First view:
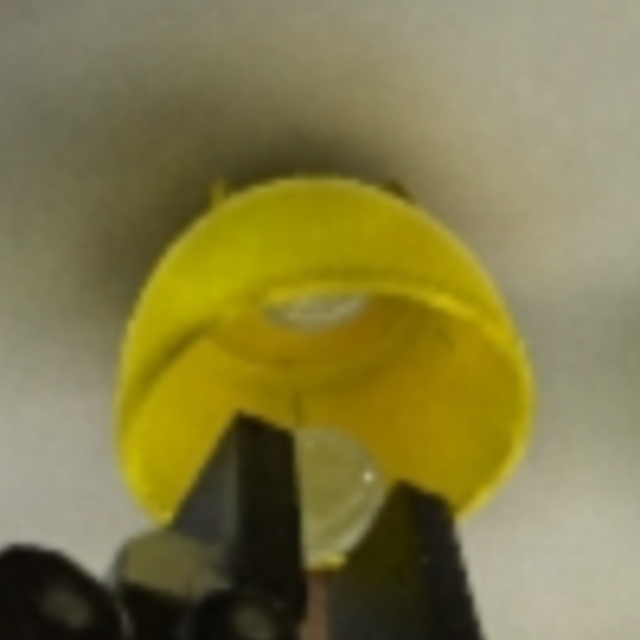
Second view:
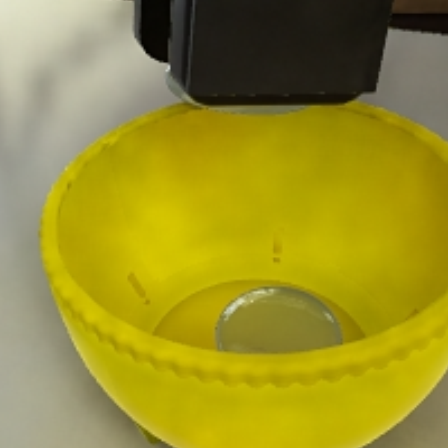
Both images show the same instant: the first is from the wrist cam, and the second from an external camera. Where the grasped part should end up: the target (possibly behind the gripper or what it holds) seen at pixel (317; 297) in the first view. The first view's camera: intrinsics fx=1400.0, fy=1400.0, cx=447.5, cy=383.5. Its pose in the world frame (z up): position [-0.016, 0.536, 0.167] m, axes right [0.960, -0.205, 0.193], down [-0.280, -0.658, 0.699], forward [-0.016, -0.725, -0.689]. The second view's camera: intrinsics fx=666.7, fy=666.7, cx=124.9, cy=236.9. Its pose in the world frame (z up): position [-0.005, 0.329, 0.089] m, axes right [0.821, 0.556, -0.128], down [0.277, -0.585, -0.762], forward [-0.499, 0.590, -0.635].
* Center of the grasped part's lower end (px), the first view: (306, 486)
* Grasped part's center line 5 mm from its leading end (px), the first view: (309, 508)
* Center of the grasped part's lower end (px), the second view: (243, 97)
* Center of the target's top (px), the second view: (278, 313)
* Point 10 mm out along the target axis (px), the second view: (279, 266)
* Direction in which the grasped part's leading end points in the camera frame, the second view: [-0.04, 0.88, 0.48]
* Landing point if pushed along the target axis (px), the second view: (246, 296)
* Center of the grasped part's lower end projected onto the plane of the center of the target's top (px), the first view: (276, 303)
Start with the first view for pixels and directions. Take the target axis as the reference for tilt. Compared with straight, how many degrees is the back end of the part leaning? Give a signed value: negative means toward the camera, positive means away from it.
-15°
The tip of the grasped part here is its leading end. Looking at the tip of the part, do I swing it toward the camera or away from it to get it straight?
Toward
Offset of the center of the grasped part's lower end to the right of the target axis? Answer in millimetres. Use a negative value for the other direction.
-6.1
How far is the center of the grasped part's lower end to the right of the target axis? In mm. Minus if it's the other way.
-6.1
